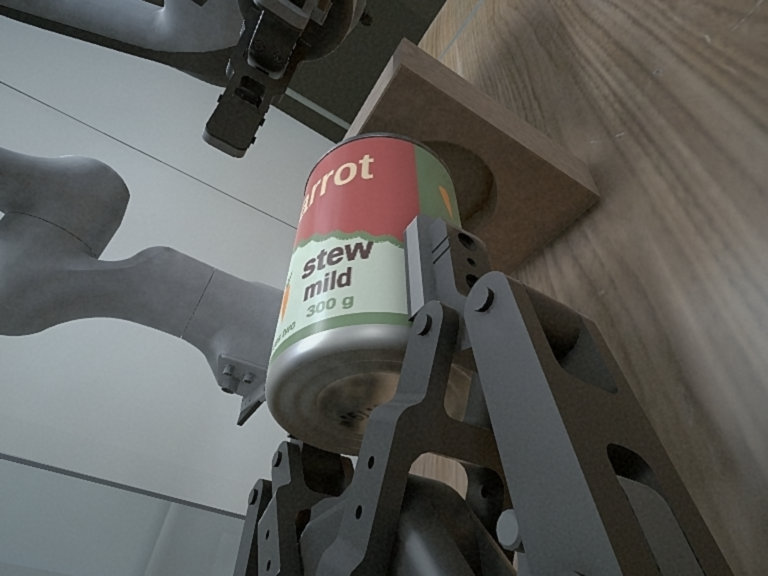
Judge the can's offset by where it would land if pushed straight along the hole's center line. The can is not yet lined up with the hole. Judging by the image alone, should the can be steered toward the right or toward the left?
Toward the right
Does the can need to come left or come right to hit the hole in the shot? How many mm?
Right, 23.7 mm
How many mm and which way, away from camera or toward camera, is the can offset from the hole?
19.9 mm toward the camera.
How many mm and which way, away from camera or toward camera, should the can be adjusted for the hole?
19.9 mm away from the camera.
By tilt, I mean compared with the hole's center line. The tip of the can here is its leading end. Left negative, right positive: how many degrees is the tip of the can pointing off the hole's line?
-3.9°
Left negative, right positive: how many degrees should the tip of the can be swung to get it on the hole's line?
3.9°
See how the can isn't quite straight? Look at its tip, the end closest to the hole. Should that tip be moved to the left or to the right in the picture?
Right
